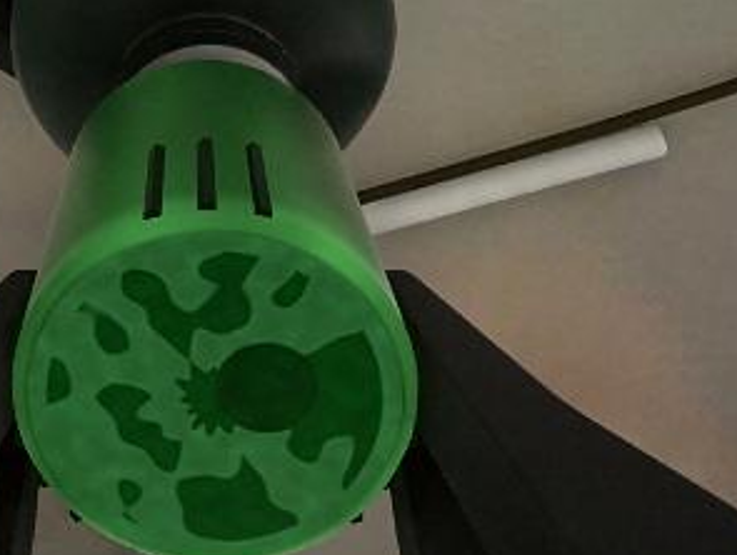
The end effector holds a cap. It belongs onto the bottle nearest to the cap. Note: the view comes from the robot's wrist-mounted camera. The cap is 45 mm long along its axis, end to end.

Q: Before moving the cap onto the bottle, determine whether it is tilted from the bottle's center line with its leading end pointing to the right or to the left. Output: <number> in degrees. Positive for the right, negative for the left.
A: +1
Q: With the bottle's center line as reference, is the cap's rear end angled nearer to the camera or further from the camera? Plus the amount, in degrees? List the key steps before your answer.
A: If it were straight, the cap would be seen about 34° from end-on
It's seen about 24° from end-on
Its rear end leans 34 - 24 = 10° nearer to the camera, so its leading end points further from the camera
Answer: 10 deg nearer
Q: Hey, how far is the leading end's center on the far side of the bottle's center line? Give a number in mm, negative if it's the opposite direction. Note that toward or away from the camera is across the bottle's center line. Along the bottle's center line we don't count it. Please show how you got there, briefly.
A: Leading end at (205, 191), bottle at (208, 133)
Gap along the axis ≈ 5.4 mm
Pushed straight on, it lands at (203, 168)
Its miss has a component of 35.0 px further from the camera
Scale that way ≈ 6.35 px/mm
Offset = 35.0 / 6.35 = 5.5 mm
Answer: +5.5
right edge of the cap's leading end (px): (346, 184)
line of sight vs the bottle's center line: 31 deg
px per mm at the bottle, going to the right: 7.5
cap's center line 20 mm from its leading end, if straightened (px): (211, 291)
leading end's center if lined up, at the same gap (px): (209, 155)
